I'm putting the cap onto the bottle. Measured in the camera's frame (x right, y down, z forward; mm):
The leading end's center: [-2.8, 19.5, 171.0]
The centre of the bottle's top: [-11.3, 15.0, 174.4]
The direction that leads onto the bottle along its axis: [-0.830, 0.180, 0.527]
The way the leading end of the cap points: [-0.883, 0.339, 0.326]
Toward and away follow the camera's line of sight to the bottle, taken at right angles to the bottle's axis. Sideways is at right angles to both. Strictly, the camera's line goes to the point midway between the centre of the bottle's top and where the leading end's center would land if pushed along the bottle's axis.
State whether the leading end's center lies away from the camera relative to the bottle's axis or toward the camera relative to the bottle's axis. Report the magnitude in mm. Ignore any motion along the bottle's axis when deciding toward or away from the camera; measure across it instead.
Away, 1.6 mm
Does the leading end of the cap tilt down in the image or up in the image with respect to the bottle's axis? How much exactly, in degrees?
Down, 10°
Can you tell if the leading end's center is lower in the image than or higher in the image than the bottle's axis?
Lower
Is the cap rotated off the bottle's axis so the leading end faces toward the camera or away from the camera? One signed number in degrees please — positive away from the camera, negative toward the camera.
-12
